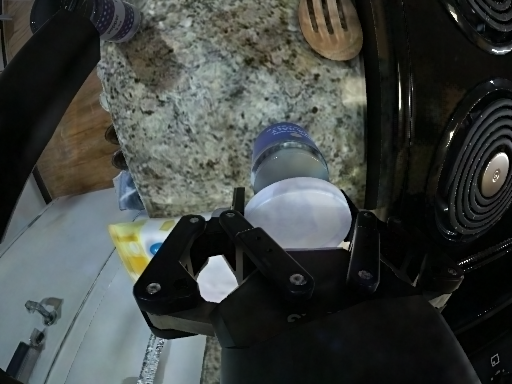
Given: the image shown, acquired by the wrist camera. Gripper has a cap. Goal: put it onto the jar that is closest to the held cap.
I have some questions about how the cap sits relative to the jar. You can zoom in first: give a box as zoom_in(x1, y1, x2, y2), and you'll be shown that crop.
zoom_in(200, 120, 370, 290)
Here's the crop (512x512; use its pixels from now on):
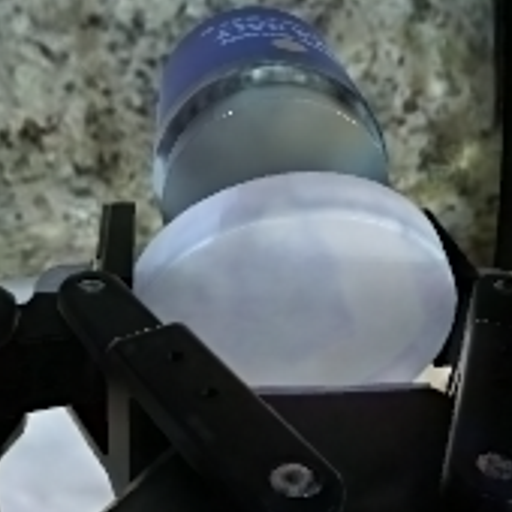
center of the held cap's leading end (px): (287, 302)
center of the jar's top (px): (278, 207)
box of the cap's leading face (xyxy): [125, 170, 443, 397]
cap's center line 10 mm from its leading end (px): (294, 339)
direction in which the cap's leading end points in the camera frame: [-0.02, -0.63, 0.77]
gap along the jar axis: 39 mm
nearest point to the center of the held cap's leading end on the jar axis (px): (301, 299)
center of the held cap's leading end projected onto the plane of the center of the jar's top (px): (267, 209)
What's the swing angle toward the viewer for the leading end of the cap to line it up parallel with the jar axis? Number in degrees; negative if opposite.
-10
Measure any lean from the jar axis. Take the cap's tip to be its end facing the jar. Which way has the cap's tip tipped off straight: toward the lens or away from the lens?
Toward the lens, by 10°.
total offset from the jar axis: 3 mm
